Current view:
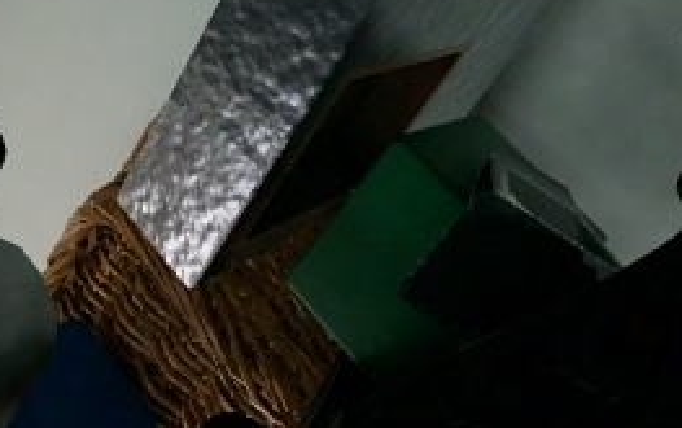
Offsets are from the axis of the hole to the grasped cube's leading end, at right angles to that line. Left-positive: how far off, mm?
3.8 mm

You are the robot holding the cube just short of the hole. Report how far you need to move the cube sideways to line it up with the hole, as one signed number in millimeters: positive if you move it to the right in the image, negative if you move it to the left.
+3.8 mm

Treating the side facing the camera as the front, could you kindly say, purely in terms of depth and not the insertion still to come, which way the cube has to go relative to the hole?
Toward the front
